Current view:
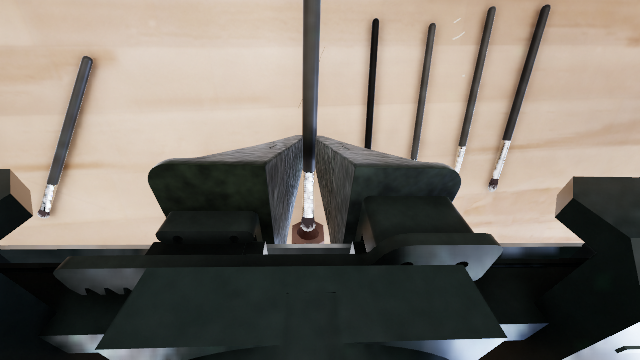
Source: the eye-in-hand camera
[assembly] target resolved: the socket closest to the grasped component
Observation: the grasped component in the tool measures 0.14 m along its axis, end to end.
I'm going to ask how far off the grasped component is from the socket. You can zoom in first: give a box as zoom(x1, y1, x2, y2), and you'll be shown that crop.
zoom(260, 170, 360, 270)
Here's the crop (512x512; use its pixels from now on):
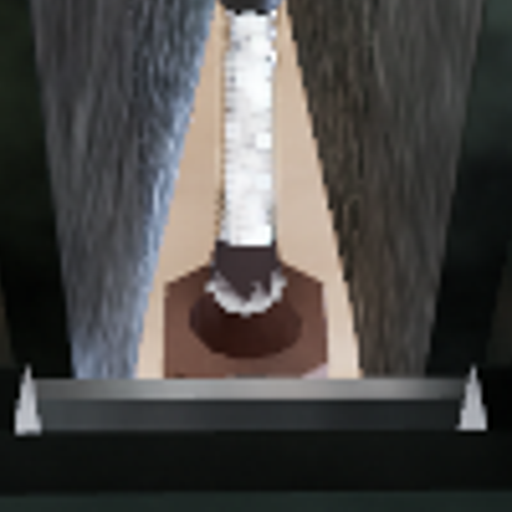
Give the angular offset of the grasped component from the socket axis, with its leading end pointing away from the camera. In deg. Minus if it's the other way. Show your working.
Leading end at x=246, y=310
50 mm back along its center line: x=250, y=19
If it were straight, that would be at x=248, y=67
The difference has a component of 52.2 px away from the camera
At about 6.25 px/mm, that's 52.2 / 6.25 = 8.4 mm
Its back end leans asin(8.4 / 50) = 10° that way, so its leading end points towards the camera
=> -10
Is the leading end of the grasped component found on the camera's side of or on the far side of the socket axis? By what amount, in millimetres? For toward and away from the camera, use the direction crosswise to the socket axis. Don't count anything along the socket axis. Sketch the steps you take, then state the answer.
Leading end at x=246, y=310, socket at x=245, y=322
Gap along the axis ≈ 2.0 mm
Pushed straight in, it lands at x=246, y=318
Its miss has a component of 3.5 px away from the camera
Scale that way ≈ 6.15 px/mm
Offset = 3.5 / 6.15 = 0.6 mm
=> far side, 0.6 mm
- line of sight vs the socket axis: 31°
